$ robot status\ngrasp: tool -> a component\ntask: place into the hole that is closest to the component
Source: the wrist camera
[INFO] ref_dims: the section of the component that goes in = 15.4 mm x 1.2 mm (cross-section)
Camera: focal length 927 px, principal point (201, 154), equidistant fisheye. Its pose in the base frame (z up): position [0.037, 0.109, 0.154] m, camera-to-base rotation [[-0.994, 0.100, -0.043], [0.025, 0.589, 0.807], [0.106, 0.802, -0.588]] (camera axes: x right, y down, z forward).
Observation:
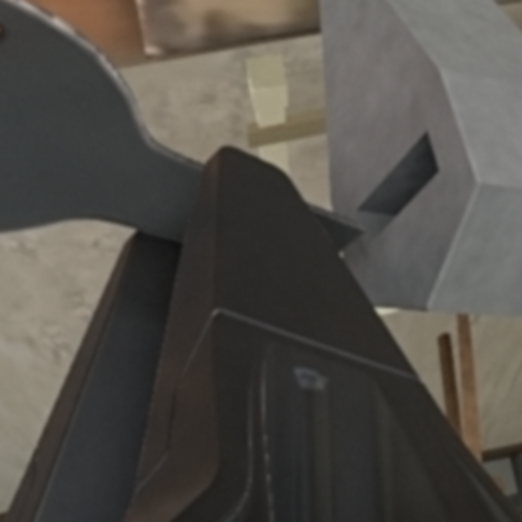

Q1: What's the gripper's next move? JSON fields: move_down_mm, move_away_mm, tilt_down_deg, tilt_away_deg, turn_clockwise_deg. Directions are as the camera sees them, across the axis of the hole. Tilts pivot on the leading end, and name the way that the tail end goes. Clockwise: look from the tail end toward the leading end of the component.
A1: {"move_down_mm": -9.9, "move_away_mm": -6.1, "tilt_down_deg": 9, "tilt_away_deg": 4, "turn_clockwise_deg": 0}
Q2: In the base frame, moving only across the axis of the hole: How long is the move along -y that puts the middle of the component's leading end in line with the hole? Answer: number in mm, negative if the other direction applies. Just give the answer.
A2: 9.9
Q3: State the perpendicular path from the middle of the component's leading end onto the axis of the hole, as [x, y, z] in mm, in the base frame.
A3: [-4.2, -9.9, -4.5]
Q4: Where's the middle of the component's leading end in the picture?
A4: (337, 251)
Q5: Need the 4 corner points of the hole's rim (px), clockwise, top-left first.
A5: (427, 130), (439, 170), (364, 249), (355, 210)
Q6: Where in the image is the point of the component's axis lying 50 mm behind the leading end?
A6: (26, 152)
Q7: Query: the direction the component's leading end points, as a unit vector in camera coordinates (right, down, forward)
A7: [0.87, 0.30, 0.40]
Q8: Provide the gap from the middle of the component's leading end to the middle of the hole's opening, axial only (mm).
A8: 5.0 mm
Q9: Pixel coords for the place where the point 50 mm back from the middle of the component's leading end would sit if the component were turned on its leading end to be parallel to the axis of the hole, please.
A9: (8, 213)
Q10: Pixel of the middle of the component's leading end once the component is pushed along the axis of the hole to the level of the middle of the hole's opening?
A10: (365, 254)
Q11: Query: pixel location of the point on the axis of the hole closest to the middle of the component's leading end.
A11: (366, 188)
